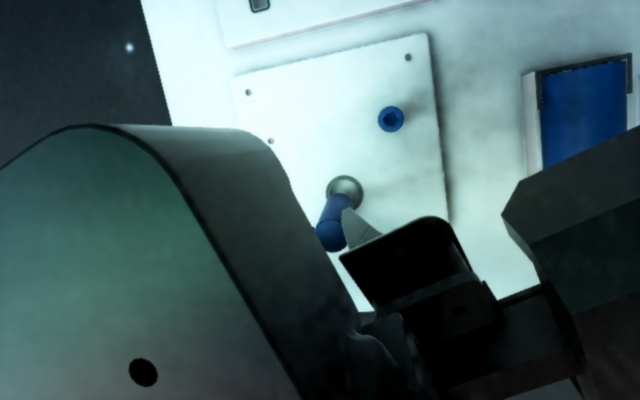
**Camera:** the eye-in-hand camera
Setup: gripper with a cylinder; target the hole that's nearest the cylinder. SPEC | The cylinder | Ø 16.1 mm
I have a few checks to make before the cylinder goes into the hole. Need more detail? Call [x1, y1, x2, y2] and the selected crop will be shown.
[300, 140, 400, 240]
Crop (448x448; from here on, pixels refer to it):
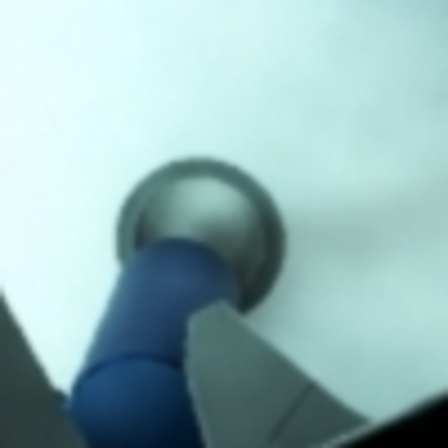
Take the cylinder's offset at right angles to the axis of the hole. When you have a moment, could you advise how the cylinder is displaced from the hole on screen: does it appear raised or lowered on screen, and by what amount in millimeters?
Lowered, 6.6 mm
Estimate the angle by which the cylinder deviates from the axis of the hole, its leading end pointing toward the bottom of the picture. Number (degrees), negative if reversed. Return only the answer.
-2
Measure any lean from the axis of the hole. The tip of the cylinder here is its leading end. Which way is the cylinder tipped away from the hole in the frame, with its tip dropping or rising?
rising
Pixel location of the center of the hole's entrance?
(199, 242)
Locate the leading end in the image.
(176, 296)
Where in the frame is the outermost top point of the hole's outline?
(200, 177)
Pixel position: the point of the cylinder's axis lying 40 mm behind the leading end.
(149, 400)
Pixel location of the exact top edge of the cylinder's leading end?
(177, 236)
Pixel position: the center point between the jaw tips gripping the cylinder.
(139, 395)
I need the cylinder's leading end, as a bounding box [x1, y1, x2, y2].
[115, 236, 239, 356]
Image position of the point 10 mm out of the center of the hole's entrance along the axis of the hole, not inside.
(189, 259)
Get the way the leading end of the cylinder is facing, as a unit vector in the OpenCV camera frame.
[0.12, -0.26, 0.96]
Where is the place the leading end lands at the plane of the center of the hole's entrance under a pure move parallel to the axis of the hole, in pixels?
(180, 291)
